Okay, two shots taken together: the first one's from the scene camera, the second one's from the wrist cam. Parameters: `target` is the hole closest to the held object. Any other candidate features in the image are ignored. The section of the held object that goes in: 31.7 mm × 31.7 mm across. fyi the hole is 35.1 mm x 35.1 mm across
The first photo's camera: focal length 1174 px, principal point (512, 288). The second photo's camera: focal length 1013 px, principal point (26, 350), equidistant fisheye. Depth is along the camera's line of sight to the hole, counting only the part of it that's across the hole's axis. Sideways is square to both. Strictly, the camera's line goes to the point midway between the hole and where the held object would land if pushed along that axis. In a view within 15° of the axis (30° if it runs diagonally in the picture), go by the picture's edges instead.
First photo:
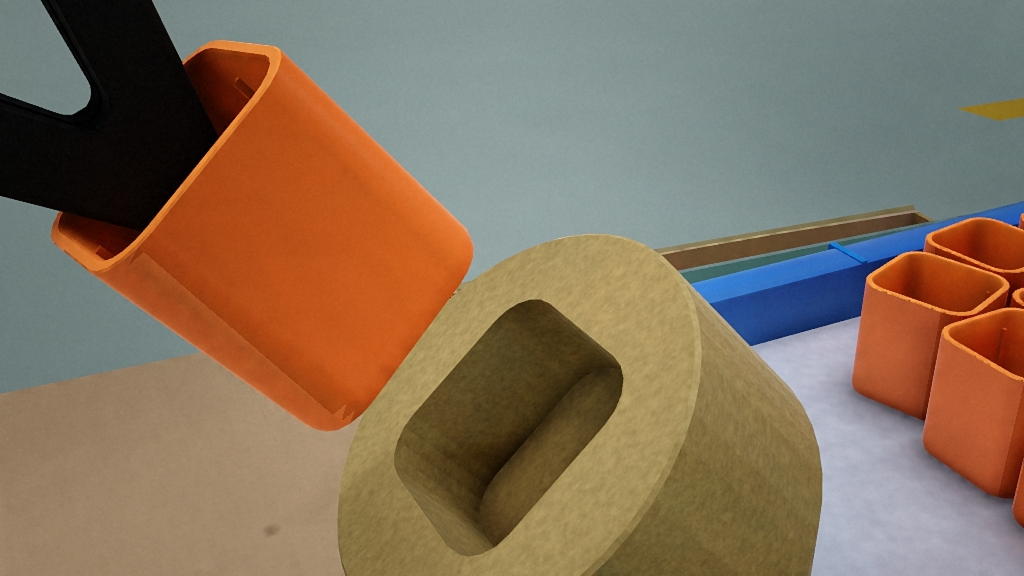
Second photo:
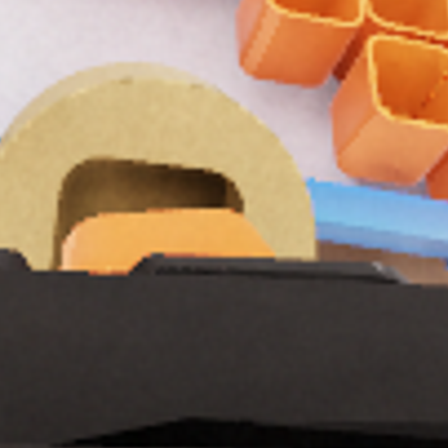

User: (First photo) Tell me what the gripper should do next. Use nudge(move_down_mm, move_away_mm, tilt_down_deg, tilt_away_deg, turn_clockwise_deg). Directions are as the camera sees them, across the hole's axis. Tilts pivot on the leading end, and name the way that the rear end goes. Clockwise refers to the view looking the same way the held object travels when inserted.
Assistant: nudge(-0.3, 0.6, 1, -1, 11)
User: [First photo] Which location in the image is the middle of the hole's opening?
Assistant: (501, 419)
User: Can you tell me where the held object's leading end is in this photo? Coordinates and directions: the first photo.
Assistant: (364, 315)
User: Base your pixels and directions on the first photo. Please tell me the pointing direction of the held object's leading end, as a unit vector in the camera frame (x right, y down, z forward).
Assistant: [0.61, 0.57, 0.55]
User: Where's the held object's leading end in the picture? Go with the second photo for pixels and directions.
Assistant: (163, 304)
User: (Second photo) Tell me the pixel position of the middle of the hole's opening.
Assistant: (145, 253)
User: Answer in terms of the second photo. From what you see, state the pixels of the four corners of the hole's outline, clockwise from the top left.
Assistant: (63, 152), (250, 175), (220, 349), (42, 330)
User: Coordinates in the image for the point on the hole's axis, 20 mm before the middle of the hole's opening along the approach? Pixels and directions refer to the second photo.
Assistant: (154, 285)
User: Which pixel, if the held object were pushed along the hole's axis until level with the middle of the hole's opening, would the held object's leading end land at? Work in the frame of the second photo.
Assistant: (148, 255)
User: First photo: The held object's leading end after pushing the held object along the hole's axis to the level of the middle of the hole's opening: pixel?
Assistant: (501, 422)
